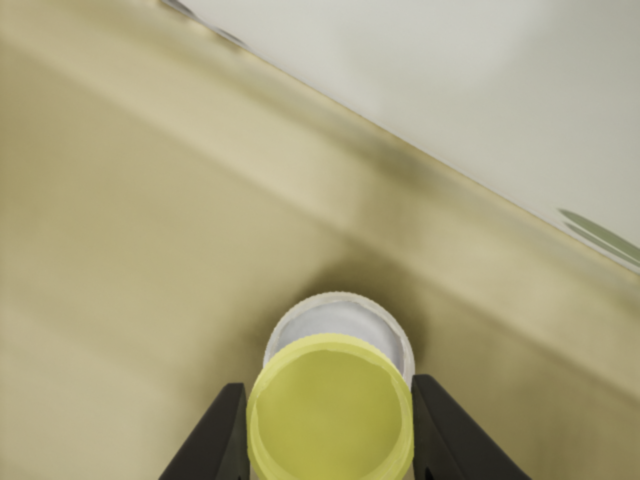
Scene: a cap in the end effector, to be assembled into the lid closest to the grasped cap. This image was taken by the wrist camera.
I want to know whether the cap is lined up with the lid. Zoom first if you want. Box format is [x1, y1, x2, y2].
[130, 100, 510, 480]
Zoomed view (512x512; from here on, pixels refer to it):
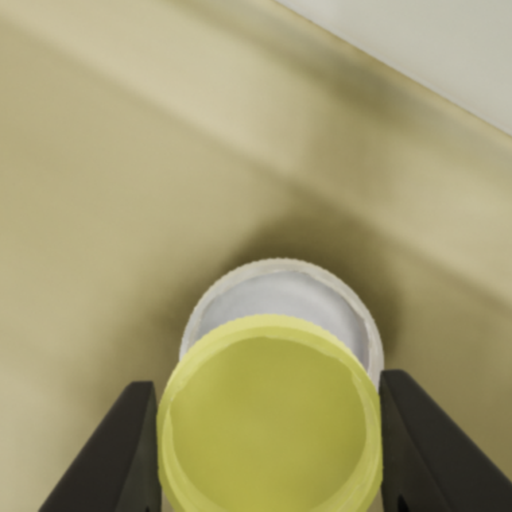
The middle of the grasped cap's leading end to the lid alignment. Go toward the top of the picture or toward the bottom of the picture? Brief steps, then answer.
Leading end at (268, 418), lid at (281, 366)
Gap along the axis ≈ 47.8 mm
Pushed straight in, it lands at (260, 343)
Its miss has a component of 22.3 px toward the top of the picture
Scale that way ≈ 5.12 px/mm
Offset = 22.3 / 5.12 = 4.4 mm
Final answer: Down
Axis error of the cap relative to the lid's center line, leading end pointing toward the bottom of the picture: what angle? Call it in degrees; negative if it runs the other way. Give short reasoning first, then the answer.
Leading end at (268, 418)
10 mm back along its center line: (271, 441)
If it were straight, that would be at (271, 442)
The difference has a component of 0.5 px toward the top of the picture
At about 7.8 px/mm, that's 0.5 / 7.8 = 0.1 mm
Its rear end leans asin(0.1 / 10) = 1° that way, so its leading end points toward the bottom of the picture
Final answer: 1
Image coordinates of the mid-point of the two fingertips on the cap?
(268, 410)
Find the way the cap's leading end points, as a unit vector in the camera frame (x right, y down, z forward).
[-0.01, -0.03, 1.00]
